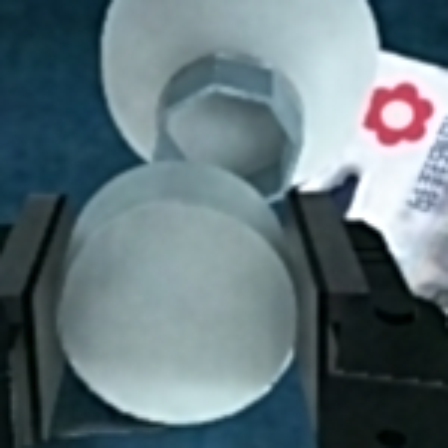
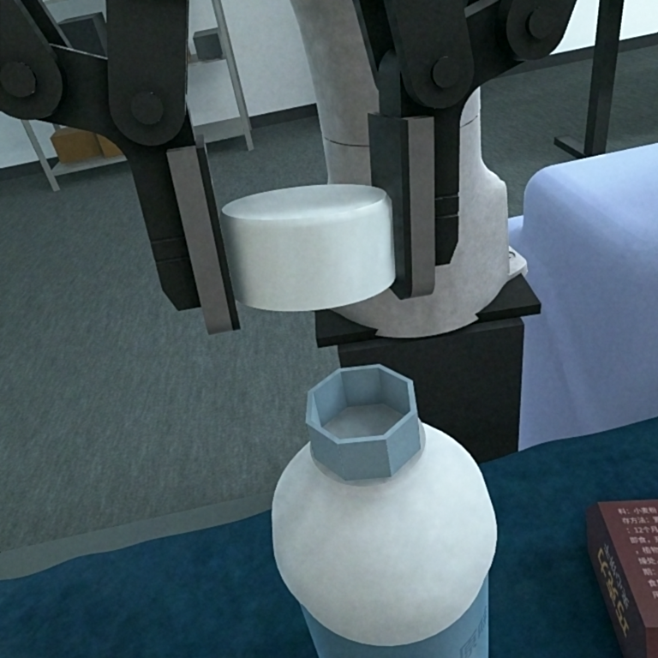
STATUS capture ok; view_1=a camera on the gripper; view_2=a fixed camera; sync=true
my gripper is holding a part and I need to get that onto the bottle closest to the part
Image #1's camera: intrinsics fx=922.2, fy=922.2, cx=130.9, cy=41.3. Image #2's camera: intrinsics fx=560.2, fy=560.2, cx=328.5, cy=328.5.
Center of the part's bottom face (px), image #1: (177, 266)
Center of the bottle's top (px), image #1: (225, 153)
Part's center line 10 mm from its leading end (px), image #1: (178, 294)
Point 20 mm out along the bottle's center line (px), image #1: (219, 206)
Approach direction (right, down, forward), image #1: [0.15, -0.36, 0.92]
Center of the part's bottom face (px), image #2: (313, 279)
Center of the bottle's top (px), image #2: (359, 401)
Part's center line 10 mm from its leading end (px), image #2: (308, 235)
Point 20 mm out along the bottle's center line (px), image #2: (349, 340)
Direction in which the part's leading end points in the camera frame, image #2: [0.09, 0.91, 0.40]
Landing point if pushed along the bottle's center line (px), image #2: (339, 407)
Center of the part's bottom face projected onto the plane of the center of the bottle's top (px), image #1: (197, 153)

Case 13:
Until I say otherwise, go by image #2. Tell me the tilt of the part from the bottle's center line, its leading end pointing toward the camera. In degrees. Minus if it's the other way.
11.3

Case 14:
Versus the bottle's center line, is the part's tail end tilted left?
No

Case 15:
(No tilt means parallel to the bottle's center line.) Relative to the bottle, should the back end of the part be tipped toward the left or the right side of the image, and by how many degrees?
Toward the left side, 5.0 degrees

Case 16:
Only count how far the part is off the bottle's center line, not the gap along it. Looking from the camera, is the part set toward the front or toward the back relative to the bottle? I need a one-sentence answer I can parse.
It is set toward the front.

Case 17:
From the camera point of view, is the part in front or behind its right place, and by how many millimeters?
In front, 0.8 mm

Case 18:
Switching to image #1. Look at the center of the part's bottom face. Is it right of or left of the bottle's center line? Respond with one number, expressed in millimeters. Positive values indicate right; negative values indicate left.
-5.5
